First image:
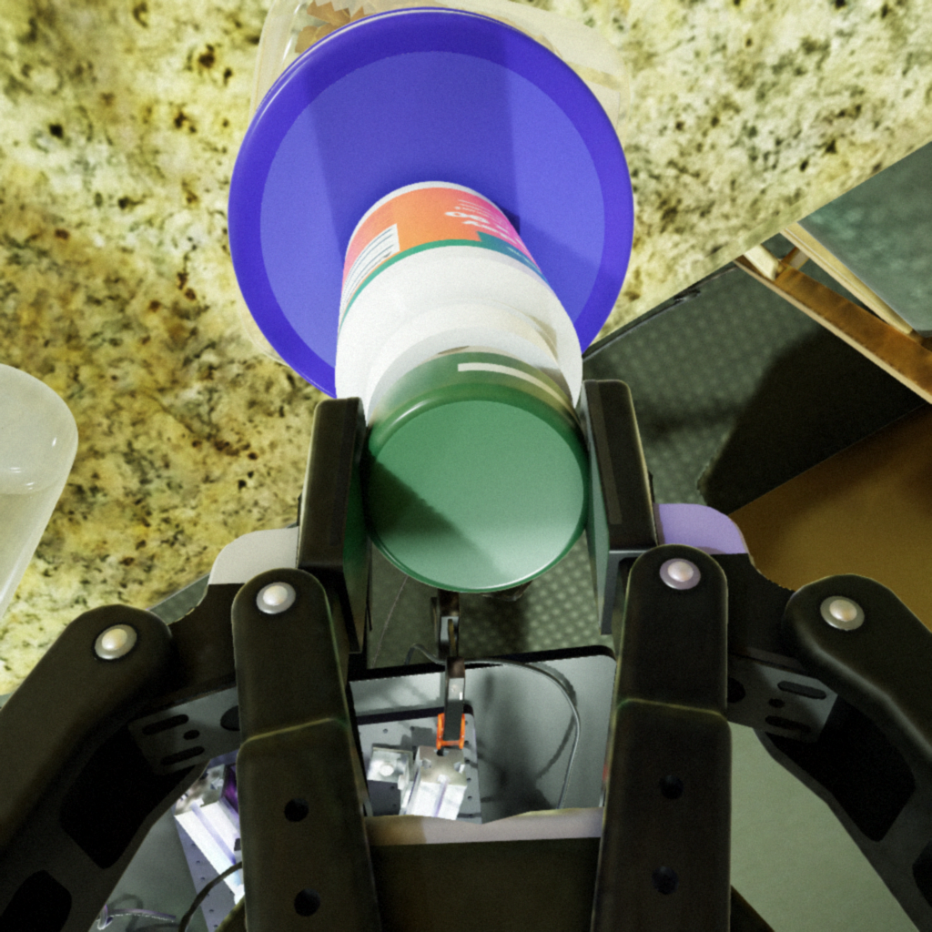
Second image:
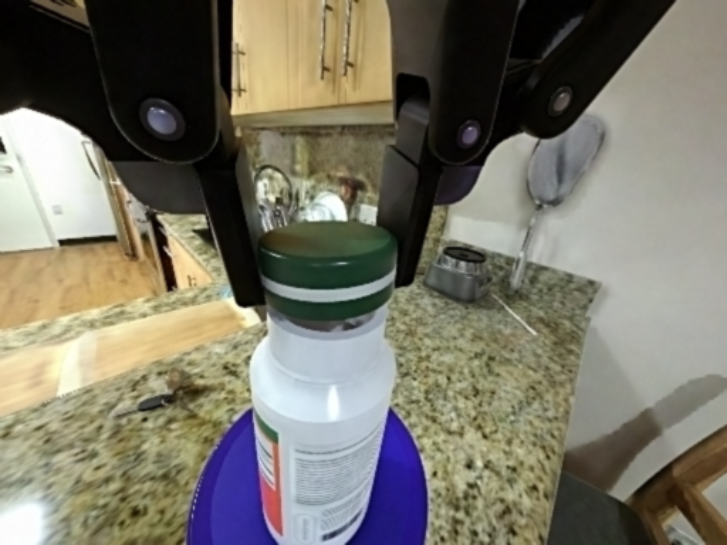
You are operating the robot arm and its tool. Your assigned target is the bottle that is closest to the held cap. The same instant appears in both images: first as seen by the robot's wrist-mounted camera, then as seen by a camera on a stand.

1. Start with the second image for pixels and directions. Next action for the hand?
Tilt the held cap's rear end 4.8° to the right, pivoting on its leading end. Move the held cap 2 mm away from the viewer. Then push it straight on.

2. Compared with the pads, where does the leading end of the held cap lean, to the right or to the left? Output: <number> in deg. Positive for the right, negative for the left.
-0.5
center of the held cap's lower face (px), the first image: (474, 455)
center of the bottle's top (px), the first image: (471, 427)
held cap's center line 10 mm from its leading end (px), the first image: (475, 483)
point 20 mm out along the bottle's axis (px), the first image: (484, 480)
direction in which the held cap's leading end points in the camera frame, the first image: [-0.01, -0.47, 0.88]
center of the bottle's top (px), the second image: (329, 301)
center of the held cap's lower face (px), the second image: (330, 283)
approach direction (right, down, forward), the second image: [-0.11, 0.91, 0.40]
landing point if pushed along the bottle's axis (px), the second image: (329, 304)
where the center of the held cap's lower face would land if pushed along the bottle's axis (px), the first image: (469, 436)
